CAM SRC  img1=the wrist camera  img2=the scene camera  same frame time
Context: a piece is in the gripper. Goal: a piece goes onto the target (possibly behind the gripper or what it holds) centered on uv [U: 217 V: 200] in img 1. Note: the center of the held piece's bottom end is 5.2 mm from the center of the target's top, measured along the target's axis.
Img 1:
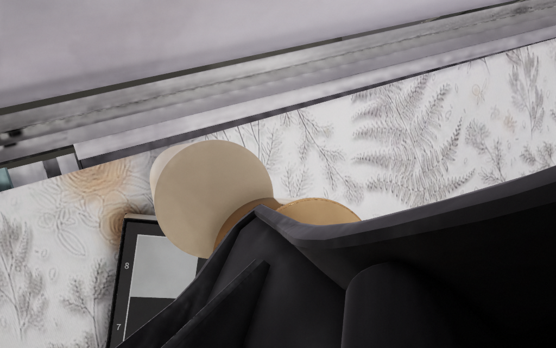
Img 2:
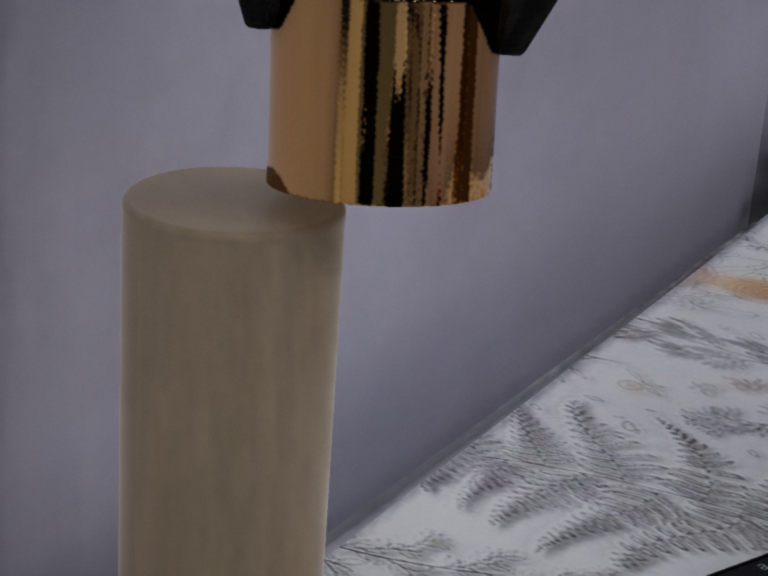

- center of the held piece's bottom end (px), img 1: [270, 256]
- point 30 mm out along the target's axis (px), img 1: [234, 211]
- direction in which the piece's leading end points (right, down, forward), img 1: [-0.37, 0.05, 0.93]
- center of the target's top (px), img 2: [234, 197]
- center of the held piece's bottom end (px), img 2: [378, 184]
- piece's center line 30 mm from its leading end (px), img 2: [385, 25]
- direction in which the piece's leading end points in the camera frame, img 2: [-0.04, 0.97, 0.25]
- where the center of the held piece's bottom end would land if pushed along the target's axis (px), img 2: [377, 210]
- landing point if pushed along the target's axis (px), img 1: [266, 253]
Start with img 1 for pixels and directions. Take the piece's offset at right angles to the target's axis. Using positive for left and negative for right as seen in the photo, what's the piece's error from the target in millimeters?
-18.3 mm
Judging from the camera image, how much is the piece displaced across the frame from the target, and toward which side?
18.3 mm toward the right
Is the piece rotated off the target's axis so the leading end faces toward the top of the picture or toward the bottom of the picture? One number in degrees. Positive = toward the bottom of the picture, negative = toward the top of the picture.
6
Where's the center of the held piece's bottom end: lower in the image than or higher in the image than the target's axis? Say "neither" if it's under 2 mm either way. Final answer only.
lower
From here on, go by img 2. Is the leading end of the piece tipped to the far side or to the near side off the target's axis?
near side
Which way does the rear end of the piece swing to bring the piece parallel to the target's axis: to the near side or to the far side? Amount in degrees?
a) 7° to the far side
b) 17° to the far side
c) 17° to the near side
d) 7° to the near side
d
